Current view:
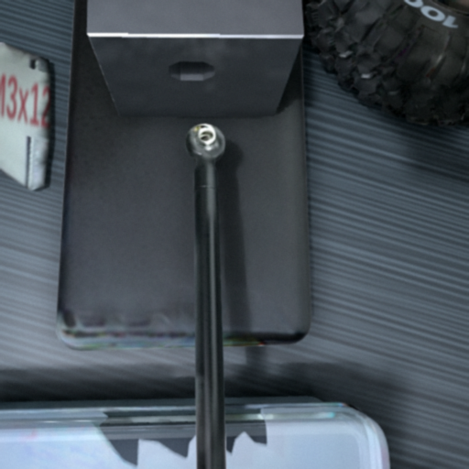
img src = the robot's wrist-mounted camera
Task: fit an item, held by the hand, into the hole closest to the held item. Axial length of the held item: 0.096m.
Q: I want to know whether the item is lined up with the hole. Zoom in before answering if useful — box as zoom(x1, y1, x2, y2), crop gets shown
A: zoom(80, 40, 350, 310)
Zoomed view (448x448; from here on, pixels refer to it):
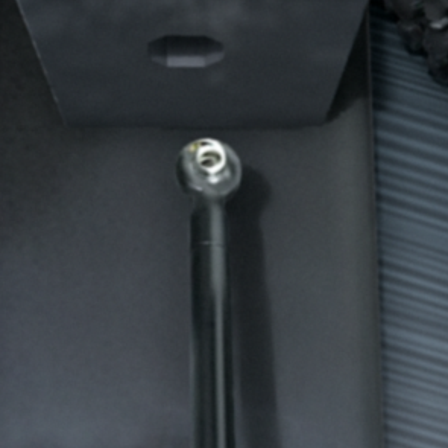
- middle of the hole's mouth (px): (185, 51)
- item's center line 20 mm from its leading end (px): (210, 265)
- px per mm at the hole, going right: 6.9
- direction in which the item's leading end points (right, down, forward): [-0.04, -0.93, 0.36]
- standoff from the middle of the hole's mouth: 12.2 mm
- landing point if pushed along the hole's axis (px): (205, 68)

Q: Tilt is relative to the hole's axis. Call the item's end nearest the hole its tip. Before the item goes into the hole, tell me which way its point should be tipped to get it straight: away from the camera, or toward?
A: Toward

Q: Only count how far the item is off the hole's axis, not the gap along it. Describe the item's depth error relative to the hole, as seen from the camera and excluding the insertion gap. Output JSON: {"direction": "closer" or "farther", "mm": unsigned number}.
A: {"direction": "farther", "mm": 4.9}

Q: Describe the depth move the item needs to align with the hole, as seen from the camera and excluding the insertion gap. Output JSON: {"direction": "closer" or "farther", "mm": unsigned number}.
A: {"direction": "closer", "mm": 4.9}
